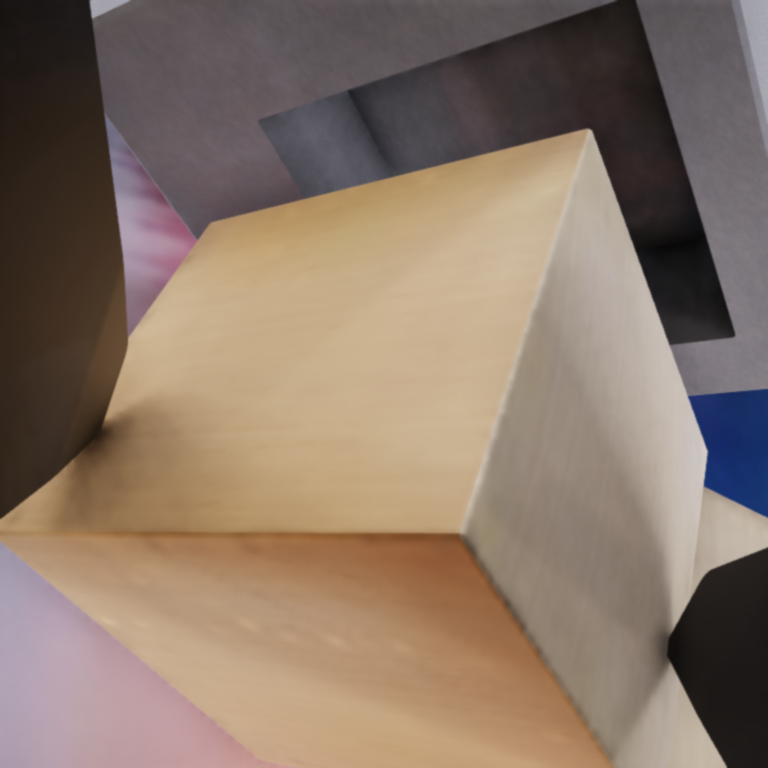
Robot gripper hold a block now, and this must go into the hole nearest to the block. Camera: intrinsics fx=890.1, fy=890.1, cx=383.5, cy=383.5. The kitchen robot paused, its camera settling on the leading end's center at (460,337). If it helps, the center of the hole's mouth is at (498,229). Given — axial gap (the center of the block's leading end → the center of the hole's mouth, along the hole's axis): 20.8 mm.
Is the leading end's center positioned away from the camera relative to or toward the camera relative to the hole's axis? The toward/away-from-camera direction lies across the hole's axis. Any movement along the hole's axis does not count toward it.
away

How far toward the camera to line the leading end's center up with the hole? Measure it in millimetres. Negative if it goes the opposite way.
5

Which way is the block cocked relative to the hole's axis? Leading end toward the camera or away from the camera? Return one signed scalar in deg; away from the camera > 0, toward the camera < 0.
-1
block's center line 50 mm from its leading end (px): (347,633)
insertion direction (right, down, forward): [0.30, -0.72, 0.62]
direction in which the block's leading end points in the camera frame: [0.32, -0.72, 0.61]
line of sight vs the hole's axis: 40°
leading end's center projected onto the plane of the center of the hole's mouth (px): (491,250)
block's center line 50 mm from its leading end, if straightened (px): (354,633)
